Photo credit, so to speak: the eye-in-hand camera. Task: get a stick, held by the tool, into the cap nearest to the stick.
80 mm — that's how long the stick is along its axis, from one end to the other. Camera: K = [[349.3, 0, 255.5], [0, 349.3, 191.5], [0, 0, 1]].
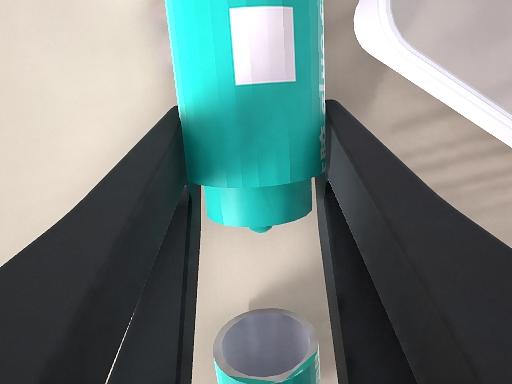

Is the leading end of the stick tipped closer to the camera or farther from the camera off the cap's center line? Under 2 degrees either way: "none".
closer
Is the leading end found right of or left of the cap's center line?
right
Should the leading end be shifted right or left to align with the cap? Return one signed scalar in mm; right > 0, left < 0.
-1.5
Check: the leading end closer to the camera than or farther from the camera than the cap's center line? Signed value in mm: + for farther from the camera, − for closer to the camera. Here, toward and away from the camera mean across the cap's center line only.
-7.3
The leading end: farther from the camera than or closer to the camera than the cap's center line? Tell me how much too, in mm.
7.3 mm closer
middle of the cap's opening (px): x=265, y=341
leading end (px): x=261, y=232
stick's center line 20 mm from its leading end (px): x=253, y=126
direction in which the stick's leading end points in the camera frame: [0.07, 0.96, 0.27]
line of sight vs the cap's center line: 49 degrees
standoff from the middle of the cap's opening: 31.8 mm
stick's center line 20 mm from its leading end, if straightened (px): x=250, y=127
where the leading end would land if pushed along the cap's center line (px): x=274, y=364
